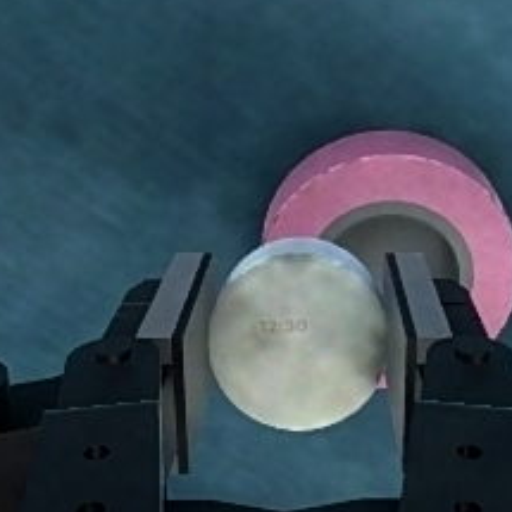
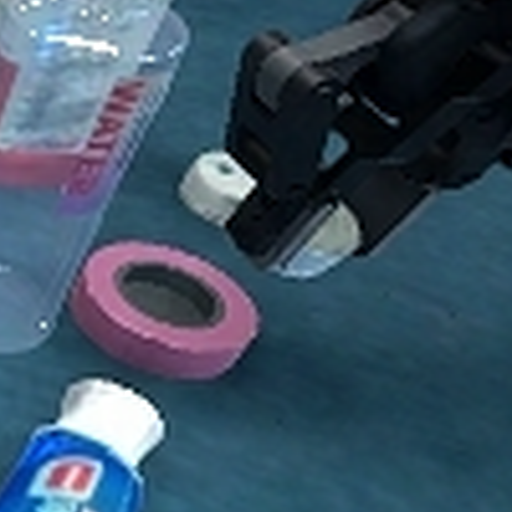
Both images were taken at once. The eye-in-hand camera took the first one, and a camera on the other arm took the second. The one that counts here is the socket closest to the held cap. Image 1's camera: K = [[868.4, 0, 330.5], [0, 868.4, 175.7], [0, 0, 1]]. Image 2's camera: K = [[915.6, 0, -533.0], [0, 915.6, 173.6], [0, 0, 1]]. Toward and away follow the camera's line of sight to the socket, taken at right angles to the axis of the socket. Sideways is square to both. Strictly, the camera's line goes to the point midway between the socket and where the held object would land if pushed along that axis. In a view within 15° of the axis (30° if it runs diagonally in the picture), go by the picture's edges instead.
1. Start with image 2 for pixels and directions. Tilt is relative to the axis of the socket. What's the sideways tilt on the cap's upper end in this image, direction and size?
Right, 13°
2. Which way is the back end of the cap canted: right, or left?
It's canted right.
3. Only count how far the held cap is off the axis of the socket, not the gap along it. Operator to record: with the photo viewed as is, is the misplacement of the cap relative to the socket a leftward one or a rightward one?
Rightward
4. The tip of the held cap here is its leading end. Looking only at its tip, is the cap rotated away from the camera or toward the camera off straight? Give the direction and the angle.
Away from the camera, 9°
